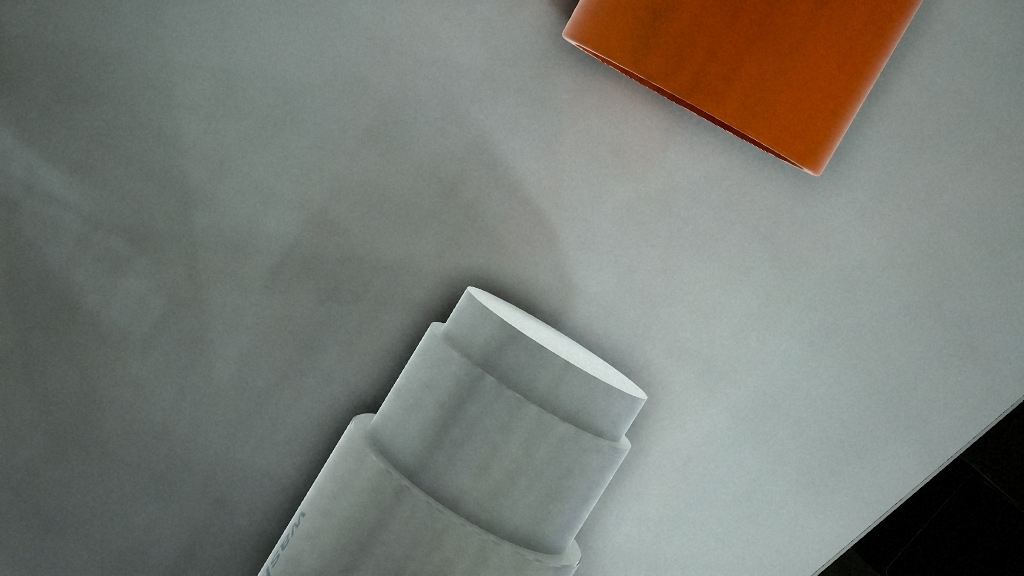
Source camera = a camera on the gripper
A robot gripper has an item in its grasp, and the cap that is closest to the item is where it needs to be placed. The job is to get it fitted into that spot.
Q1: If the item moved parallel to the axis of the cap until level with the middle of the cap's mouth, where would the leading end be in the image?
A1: (689, 108)

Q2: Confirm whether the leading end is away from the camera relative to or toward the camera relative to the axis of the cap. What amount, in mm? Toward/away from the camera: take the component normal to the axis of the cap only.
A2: Unclear from this view: probably between 10 mm toward and 7 mm away. A closer look or another angle would help.

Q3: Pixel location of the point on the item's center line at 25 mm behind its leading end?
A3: (429, 549)

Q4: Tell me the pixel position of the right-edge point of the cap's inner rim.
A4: (804, 170)

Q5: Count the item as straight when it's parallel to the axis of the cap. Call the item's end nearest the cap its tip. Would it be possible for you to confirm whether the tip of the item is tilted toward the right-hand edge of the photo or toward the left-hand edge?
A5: It is tilted toward the right-hand edge.

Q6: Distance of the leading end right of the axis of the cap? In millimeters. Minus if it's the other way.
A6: 0

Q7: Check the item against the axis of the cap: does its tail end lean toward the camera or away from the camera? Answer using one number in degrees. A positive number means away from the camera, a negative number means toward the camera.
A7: -6

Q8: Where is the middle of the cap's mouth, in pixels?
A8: (688, 106)

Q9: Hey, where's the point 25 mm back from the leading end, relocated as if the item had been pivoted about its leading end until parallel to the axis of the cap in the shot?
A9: (441, 547)

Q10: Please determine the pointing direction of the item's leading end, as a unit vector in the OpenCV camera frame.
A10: [0.52, -0.85, -0.08]

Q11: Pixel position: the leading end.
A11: (557, 341)

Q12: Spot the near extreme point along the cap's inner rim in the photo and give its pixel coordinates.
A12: (690, 103)
